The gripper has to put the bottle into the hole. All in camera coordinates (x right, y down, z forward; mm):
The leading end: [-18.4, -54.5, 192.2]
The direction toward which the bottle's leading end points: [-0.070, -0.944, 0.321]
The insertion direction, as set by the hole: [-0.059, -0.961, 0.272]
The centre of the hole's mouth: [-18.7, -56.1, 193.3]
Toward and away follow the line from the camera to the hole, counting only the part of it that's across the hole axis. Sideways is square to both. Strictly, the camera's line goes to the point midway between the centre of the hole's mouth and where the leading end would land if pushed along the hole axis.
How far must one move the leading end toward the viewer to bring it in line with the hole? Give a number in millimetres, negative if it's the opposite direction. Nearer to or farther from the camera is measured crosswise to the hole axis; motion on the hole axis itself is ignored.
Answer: -0.7
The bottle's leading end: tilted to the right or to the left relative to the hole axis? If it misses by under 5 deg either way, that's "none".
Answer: none
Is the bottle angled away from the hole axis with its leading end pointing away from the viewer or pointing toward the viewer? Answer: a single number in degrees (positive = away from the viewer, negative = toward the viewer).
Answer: +3.0
